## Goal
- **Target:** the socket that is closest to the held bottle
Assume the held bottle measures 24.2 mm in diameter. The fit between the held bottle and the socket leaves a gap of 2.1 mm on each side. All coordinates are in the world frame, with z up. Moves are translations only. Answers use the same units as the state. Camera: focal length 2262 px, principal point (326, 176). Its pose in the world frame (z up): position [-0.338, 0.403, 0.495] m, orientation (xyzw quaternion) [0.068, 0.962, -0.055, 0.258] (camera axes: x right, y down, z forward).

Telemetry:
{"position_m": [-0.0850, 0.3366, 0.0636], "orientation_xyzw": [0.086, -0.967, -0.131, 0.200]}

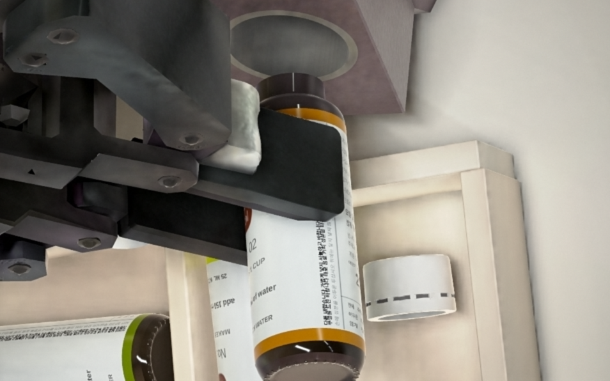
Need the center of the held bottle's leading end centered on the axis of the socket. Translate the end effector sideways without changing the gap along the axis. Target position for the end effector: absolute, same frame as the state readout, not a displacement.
[-0.0841, 0.3361, 0.0649]
